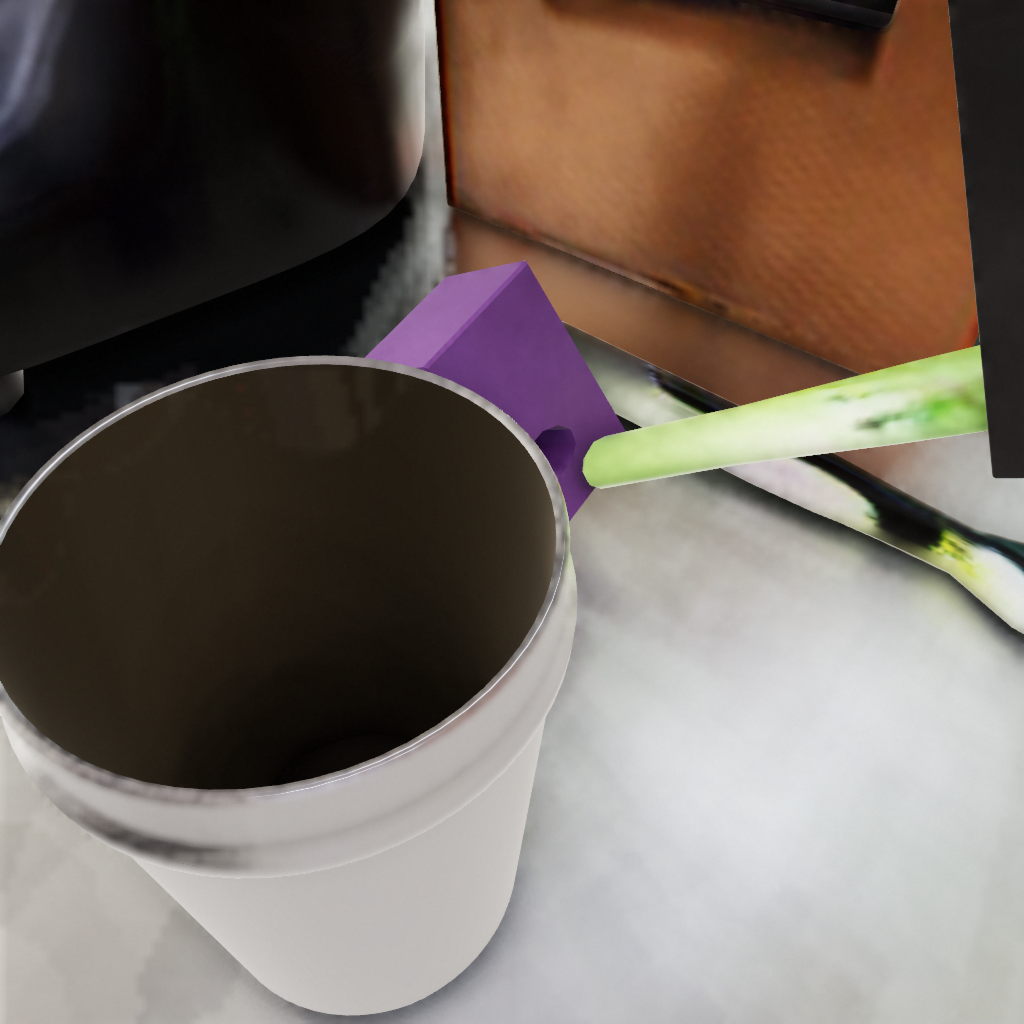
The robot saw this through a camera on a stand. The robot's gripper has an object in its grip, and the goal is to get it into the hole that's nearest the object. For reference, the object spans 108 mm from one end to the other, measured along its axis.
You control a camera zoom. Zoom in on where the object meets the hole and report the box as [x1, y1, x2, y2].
[460, 220, 830, 590]
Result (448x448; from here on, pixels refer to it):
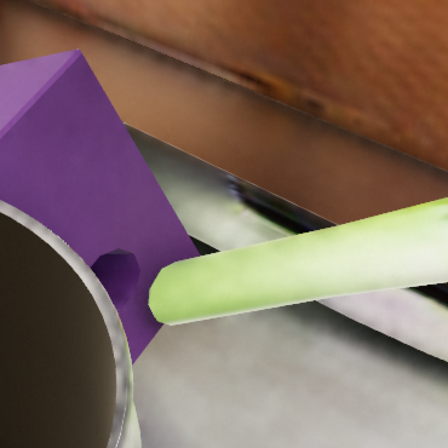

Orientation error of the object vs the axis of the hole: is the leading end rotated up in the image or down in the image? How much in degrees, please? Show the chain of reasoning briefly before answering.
Leading end at [162, 295]
30 mm back along its center line: [350, 258]
If it were straight, that would be at [337, 300]
The difference has a component of 42.6 px up in the image
At about 8.07 px/mm, that's 42.6 / 8.07 = 5.3 mm
Its rear end leans asin(5.3 / 30) = 10° that way, so its leading end points down in the image
=> down, 10 degrees

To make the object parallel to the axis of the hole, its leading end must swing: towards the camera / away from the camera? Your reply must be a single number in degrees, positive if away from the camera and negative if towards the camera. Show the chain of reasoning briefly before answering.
If it were straight, the object would be seen about 46° from end-on
It's seen about 53° from end-on
Its rear end leans 53 - 46 = 7° away from the camera, so its leading end points towards the camera
=> 7

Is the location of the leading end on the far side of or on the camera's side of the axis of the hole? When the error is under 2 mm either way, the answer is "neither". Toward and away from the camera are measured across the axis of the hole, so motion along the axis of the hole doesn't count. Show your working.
Leading end at [162, 295], hole at [110, 282]
Gap along the axis ≈ 3.8 mm
Pushed straight in, it lands at [143, 295]
Its miss has a component of 32.8 px away from the camera
Scale that way ≈ 5.0 px/mm
Offset = 32.8 / 5.0 = 6.6 mm
=> far side

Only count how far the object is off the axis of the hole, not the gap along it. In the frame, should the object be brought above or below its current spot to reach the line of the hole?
Above

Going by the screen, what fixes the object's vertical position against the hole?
Bring it higher
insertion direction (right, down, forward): [-0.66, -0.06, 0.75]
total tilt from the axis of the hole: 12 degrees
